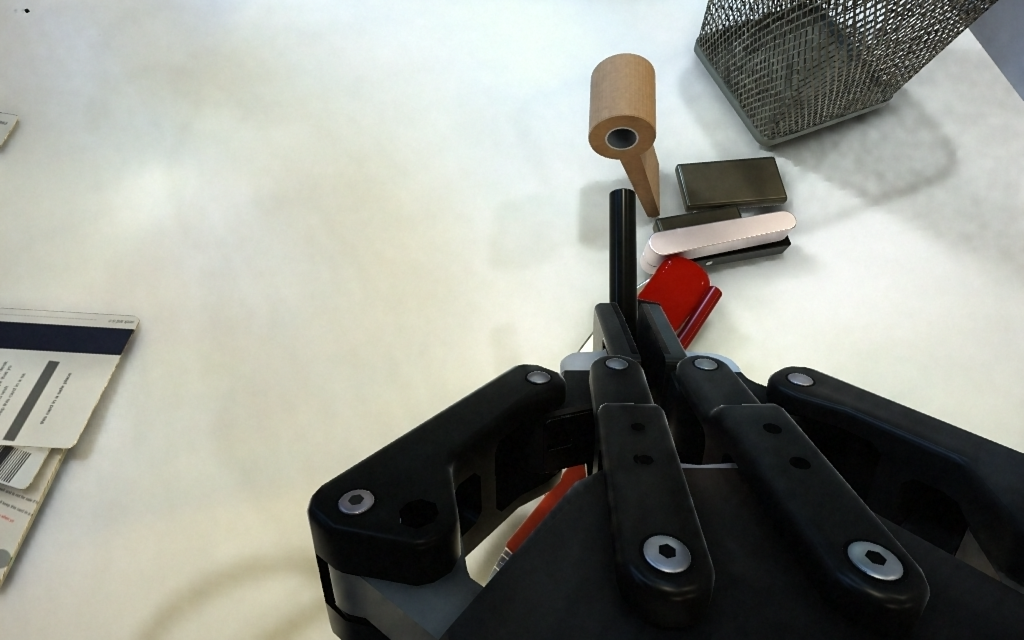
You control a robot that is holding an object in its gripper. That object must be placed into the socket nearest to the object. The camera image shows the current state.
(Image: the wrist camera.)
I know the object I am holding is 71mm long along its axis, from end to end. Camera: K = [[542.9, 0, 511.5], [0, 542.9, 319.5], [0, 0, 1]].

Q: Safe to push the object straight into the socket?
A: No. Swing the object's tail end 12 deg closer to the camera, pivoting on its leading end. Move the object 6.5 mm farther from the camera. Then guide it straight in.
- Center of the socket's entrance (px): (621, 138)
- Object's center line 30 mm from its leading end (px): (623, 283)
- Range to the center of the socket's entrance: 20.7 cm
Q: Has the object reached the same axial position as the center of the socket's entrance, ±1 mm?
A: No
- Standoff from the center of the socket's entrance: 27.4 mm
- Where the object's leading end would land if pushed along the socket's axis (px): (623, 126)
